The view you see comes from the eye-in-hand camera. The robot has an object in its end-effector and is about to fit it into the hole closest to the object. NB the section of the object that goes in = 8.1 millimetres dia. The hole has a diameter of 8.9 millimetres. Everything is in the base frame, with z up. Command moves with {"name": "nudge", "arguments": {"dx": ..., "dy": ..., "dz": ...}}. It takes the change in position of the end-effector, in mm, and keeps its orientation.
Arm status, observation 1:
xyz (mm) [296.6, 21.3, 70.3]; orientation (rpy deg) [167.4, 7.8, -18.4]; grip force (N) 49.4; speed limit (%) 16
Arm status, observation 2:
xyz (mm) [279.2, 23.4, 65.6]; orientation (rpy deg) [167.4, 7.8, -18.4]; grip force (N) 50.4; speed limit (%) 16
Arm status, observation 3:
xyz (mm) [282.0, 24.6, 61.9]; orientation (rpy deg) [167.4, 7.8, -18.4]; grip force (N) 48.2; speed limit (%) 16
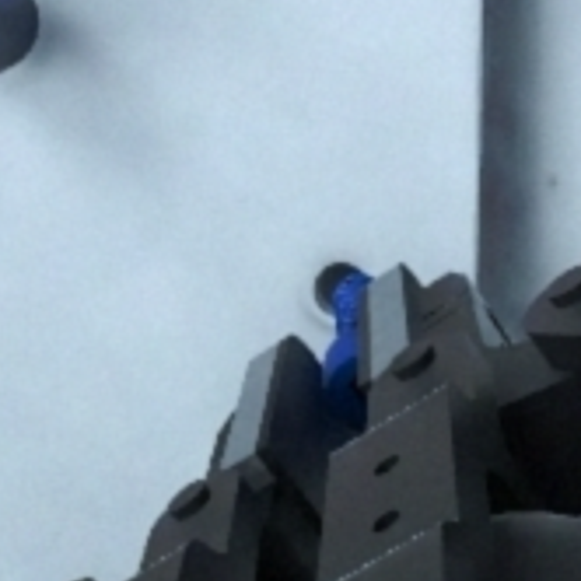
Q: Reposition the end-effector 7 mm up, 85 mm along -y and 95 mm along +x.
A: {"name": "nudge", "arguments": {"dx": 95.0, "dy": -85.0, "dz": 7.0}}
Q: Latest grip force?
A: 48.2 N
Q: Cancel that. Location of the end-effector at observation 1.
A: [296.6, 21.3, 70.3]
